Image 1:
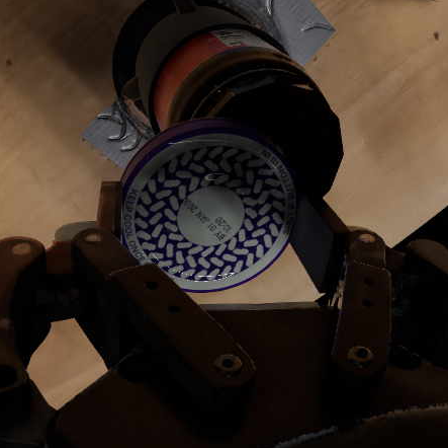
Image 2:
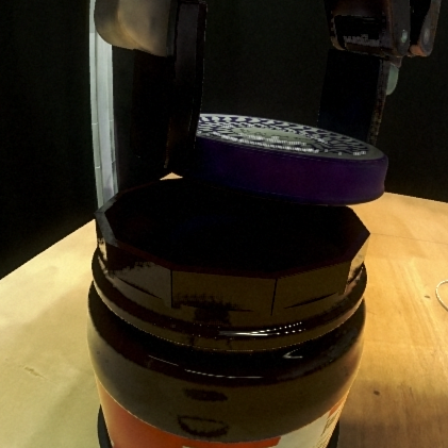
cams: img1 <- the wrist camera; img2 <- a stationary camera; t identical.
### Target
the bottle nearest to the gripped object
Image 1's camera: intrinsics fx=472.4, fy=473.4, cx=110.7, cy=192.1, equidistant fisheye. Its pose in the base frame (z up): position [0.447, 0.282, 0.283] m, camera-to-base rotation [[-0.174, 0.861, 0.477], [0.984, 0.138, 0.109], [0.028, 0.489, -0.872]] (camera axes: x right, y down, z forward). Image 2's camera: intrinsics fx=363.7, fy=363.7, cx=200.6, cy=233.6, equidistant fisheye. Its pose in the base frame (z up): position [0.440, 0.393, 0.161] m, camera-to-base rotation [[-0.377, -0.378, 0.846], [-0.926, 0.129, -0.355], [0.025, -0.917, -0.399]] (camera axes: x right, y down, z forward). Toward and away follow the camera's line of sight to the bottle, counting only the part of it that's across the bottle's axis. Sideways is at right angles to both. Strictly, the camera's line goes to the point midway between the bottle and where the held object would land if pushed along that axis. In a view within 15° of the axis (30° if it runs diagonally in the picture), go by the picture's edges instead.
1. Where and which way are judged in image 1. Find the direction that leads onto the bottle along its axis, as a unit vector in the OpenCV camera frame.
[-0.03, -0.49, 0.87]

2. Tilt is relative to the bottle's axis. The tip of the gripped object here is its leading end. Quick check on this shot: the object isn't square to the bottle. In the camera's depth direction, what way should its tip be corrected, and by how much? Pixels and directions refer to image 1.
Toward the camera, 4.4°

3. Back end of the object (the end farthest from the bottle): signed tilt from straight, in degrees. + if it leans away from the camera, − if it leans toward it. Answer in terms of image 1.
-4.4°

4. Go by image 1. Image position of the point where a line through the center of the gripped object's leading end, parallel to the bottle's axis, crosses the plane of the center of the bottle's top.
[204, 198]

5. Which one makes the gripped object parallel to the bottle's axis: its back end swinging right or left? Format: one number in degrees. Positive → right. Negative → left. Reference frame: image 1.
0.1

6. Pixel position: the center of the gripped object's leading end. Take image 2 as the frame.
[269, 163]

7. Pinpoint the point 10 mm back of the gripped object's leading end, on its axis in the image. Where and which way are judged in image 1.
[212, 219]

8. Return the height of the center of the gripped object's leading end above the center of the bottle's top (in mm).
5.1

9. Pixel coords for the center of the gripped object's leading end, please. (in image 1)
[207, 205]

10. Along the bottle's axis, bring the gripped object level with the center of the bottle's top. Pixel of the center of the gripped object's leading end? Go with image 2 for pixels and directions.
[267, 180]

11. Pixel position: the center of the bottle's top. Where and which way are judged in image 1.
[272, 161]

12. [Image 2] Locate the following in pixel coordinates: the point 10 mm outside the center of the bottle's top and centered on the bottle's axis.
[235, 164]

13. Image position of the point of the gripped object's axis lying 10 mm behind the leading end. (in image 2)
[274, 129]

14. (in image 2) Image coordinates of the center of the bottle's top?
[233, 209]

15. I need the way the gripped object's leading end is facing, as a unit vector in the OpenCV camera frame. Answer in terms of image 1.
[0.02, -0.43, 0.90]

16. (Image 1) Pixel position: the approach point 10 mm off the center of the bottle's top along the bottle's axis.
[281, 173]

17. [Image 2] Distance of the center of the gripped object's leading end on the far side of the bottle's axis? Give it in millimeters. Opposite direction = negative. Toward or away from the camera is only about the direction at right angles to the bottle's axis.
27.7

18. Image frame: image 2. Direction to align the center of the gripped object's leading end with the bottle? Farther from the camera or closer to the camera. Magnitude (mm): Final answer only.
27.7 mm closer

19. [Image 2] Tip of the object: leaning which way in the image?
Left

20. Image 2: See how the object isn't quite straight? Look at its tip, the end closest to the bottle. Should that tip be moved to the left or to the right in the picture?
Right
